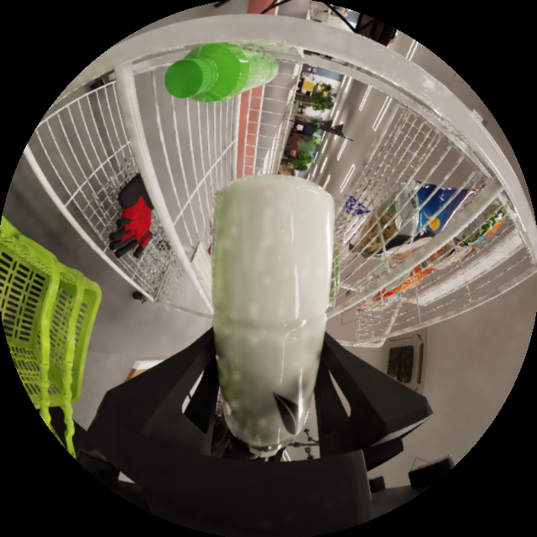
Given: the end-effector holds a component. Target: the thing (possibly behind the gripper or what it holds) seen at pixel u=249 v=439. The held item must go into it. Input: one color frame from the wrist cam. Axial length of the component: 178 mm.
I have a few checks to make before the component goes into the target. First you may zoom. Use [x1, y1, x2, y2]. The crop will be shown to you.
[200, 360, 330, 490]
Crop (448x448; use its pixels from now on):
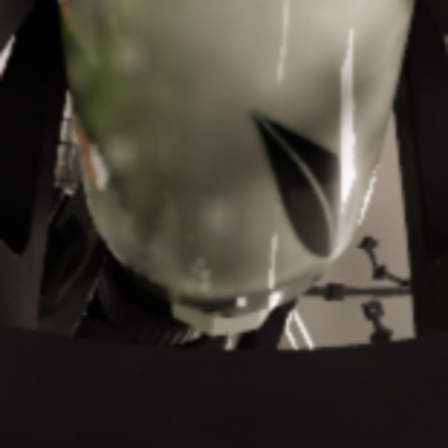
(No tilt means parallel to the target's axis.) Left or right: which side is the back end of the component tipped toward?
Left
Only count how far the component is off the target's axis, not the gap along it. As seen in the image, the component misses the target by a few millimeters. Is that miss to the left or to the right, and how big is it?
To the right, 13.1 mm
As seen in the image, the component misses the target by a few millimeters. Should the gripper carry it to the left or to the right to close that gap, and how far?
To the left, 13.1 mm
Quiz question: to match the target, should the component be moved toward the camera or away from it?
Away from it
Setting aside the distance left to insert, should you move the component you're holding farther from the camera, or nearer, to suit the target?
Farther
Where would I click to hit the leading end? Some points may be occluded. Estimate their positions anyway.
(222, 292)
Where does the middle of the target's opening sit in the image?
(170, 274)
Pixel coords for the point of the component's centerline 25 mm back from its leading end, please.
(224, 241)
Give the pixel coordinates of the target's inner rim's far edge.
(192, 237)
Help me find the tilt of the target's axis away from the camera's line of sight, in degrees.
30.2
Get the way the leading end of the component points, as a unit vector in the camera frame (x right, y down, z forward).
[-0.03, 0.99, 0.13]
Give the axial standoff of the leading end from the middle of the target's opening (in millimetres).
5.6
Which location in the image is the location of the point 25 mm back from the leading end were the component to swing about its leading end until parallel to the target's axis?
(250, 244)
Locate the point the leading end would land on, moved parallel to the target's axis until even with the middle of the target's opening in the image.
(216, 300)
